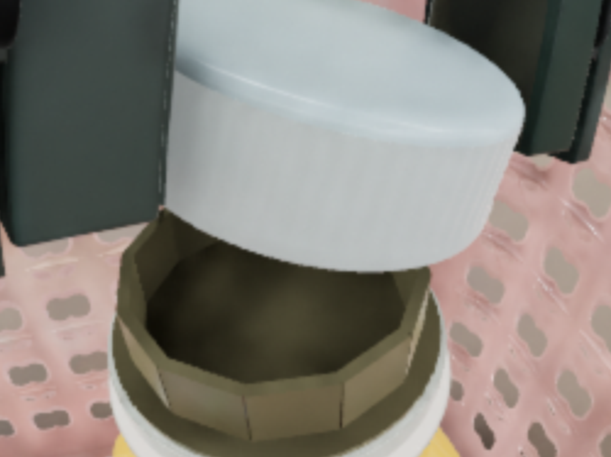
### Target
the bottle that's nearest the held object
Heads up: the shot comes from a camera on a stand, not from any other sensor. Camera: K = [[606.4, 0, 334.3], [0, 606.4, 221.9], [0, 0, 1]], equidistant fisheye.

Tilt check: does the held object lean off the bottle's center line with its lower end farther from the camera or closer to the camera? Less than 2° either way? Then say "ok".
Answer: closer
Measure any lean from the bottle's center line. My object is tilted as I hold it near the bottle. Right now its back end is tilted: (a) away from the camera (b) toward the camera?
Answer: a
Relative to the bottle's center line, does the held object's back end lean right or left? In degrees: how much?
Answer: right, 14°
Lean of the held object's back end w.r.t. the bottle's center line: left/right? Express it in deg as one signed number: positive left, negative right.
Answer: -14
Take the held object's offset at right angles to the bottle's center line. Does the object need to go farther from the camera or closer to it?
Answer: Closer to the camera, by 6.5 mm.
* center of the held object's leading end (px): (307, 150)
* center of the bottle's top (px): (270, 264)
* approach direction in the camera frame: [-0.01, 0.78, 0.63]
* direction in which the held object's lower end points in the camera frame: [-0.25, 0.81, 0.54]
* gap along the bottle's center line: 9.7 mm
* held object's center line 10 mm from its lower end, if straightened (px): (306, 61)
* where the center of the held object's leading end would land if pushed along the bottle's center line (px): (308, 223)
